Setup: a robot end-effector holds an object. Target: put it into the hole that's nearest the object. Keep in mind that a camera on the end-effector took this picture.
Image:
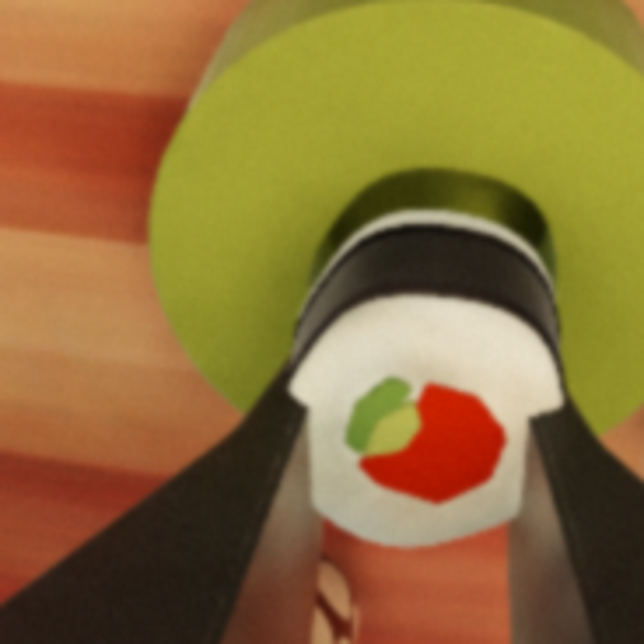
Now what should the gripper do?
Swing the object's back end 11 degrees away from the camera, pivoting on its leading end. Then push it straight in.
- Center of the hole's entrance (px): x=432, y=274
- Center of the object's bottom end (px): x=427, y=321
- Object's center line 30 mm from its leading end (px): x=418, y=437
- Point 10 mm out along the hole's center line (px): x=430, y=315
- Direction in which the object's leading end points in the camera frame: [0.02, -0.26, 0.97]
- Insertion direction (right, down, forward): [0.02, -0.44, 0.90]
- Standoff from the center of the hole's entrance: 12 mm
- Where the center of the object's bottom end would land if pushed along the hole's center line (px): x=429, y=272
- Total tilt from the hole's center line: 11 degrees
